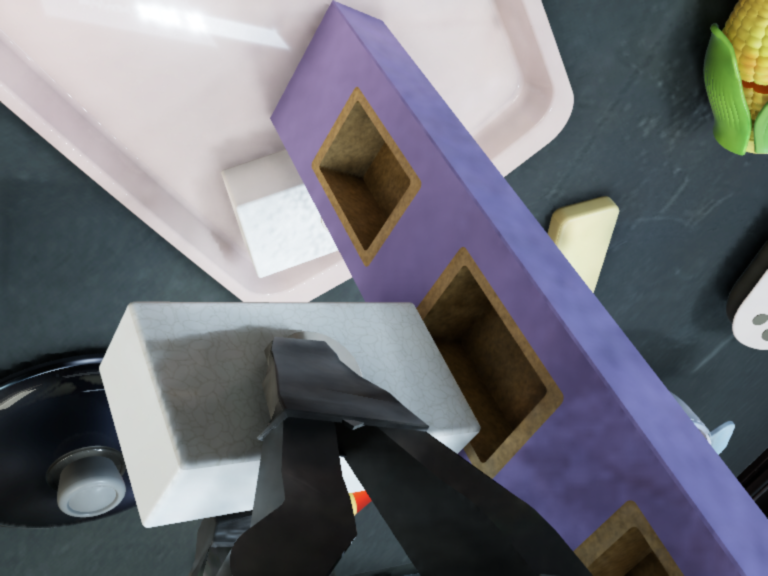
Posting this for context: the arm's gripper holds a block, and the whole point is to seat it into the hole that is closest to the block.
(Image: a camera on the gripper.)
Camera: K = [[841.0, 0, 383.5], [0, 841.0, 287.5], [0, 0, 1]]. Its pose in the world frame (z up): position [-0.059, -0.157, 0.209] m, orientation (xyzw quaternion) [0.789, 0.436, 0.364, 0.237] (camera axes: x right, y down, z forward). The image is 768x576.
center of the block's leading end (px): (423,388)
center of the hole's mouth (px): (473,360)
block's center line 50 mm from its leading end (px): (235,404)
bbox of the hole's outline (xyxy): [411, 263, 548, 465]
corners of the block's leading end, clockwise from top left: (414,300), (484,429), (434,480), (372,354)
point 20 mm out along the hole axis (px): (406,353)
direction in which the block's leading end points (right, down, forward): [0.78, 0.01, 0.62]
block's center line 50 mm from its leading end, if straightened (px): (235,374)
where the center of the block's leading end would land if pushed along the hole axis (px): (433,389)

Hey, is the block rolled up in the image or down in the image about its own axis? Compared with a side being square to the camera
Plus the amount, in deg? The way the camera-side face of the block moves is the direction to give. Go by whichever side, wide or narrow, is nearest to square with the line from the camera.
up, 32 degrees

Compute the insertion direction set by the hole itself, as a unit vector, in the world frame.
[0.82, 0.57, 0.00]

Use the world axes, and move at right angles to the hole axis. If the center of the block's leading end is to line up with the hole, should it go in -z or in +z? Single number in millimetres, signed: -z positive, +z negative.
-3.6

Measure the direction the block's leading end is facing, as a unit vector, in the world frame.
[0.77, 0.63, -0.09]

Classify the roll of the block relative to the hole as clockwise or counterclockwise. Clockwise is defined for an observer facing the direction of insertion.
clockwise

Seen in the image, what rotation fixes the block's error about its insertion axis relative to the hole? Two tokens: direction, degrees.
anticlockwise 6

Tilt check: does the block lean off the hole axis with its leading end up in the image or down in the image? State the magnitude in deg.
up, 7 degrees

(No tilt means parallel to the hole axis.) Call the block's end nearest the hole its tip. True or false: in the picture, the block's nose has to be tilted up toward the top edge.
False

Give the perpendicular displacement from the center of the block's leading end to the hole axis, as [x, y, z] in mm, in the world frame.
[-8.2, 11.8, 3.6]

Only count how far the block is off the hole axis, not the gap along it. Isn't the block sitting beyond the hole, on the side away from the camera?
Yes

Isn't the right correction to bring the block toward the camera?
Yes

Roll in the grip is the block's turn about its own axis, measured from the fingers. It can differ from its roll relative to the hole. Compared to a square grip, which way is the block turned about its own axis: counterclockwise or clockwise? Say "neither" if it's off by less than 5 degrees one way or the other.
clockwise
